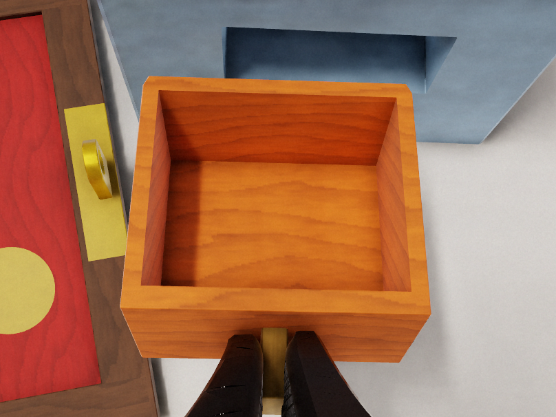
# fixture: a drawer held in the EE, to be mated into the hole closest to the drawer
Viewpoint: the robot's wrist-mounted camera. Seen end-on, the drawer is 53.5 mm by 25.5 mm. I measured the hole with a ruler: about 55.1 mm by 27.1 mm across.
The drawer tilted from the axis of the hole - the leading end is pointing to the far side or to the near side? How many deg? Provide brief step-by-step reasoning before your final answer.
If it were straight, the drawer would be seen about 65° from end-on
It's seen about 50° from end-on
Its back end leans 65 - 50 = 15° to the near side, so its leading end points to the far side
=> 15° to the far side
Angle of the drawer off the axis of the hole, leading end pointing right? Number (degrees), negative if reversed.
-1
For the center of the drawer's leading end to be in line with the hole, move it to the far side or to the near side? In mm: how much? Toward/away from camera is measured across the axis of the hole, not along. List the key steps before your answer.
Leading end at (275,118), hole at (332,63)
Gap along the axis ≈ 24.6 mm
Pushed straight in, it lands at (278,14)
Its miss has a component of 49.0 px to the near side
Scale that way ≈ 2.4 px/mm
Offset = 49.0 / 2.4 = 20.4 mm
=> 20.4 mm to the far side
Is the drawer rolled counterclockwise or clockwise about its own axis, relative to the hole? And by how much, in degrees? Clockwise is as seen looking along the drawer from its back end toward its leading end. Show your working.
Across its leading end, its midline runs from (154,115) to (396,122)
Matched to the hole, that would run from (153,114) to (395,123)
So it's rolled about 1° counterclockwise
=> 1° counterclockwise
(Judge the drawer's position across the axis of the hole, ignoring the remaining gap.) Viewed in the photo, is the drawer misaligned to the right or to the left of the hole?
Left
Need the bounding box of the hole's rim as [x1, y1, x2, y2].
[221, 26, 457, 93]
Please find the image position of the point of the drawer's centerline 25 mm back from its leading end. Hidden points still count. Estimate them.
(274,218)
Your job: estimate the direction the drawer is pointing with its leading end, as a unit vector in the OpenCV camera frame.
[0.01, -0.93, 0.37]
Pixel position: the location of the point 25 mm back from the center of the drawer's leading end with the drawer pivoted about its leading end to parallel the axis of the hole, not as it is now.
(273,230)
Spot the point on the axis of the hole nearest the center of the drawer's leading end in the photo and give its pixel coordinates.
(331,156)
